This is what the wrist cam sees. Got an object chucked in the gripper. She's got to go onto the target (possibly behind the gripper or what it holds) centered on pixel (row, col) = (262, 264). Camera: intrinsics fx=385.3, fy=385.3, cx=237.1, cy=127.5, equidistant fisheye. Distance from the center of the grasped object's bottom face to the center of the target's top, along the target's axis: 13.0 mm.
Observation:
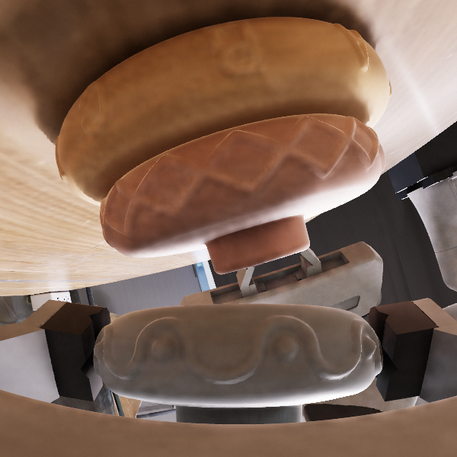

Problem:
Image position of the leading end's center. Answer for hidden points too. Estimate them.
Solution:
(238, 328)
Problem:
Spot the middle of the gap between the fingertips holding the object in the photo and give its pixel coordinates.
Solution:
(239, 336)
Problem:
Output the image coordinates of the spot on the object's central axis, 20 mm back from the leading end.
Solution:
(239, 414)
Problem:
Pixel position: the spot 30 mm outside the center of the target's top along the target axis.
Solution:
(295, 367)
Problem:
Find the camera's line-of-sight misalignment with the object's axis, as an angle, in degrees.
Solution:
80°
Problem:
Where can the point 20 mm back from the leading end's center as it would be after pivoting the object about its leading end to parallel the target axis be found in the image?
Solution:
(262, 405)
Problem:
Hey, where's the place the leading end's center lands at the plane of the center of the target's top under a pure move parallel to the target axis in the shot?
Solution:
(222, 274)
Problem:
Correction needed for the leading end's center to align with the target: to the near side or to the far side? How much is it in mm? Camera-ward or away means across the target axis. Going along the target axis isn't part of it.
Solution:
Hard to tell from this view: somewhere between 9 mm to the far side and 30 mm to the far side. A closer look or another angle would help.
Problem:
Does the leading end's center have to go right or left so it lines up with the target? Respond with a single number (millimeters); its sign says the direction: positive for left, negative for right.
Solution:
-10
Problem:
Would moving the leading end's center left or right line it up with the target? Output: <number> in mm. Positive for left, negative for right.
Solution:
-10
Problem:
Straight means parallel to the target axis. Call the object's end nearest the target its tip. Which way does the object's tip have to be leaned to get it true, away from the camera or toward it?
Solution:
Toward
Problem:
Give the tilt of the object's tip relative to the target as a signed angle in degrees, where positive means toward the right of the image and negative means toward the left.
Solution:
+14°
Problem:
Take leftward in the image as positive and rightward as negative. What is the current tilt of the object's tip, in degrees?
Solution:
-14°
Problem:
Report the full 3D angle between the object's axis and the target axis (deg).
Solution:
24°
